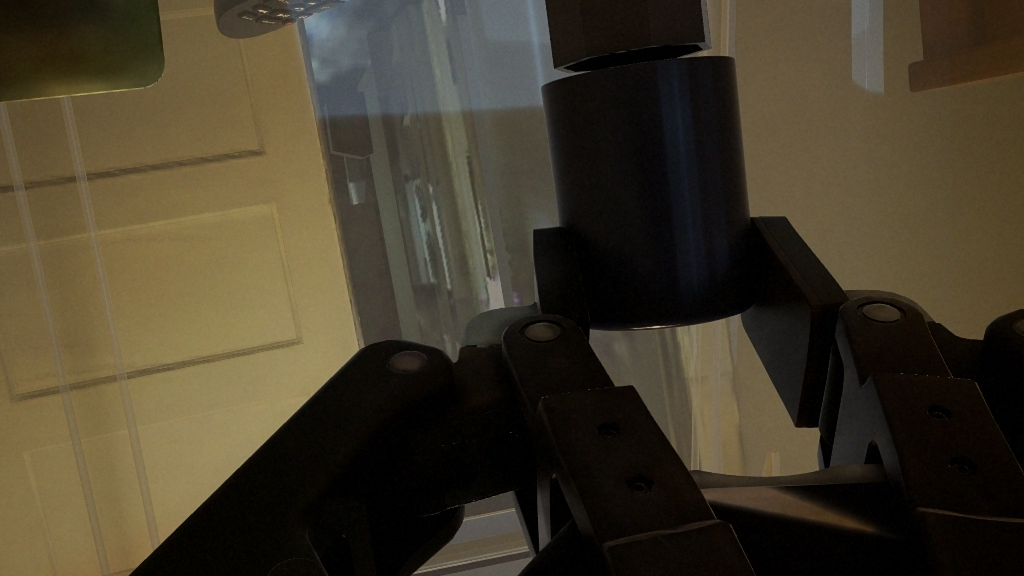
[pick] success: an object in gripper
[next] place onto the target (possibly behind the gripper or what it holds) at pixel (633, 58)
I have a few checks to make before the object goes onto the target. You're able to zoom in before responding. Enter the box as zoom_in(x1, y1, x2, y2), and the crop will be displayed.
zoom_in(360, 10, 810, 460)
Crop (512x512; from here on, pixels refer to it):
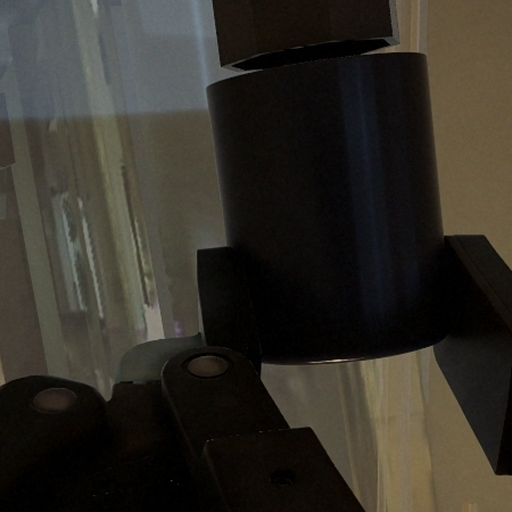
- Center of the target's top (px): (310, 55)
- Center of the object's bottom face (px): (314, 72)
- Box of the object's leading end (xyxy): [205, 51, 426, 90]
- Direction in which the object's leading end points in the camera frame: [-0.13, -0.99, -0.11]
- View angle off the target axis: 84°
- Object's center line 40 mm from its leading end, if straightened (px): (344, 322)
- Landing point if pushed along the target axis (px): (312, 54)

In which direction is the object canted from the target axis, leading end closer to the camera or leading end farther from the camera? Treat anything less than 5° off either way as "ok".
ok

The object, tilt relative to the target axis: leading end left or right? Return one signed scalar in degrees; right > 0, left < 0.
0

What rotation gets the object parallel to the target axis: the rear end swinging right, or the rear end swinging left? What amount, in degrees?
0°
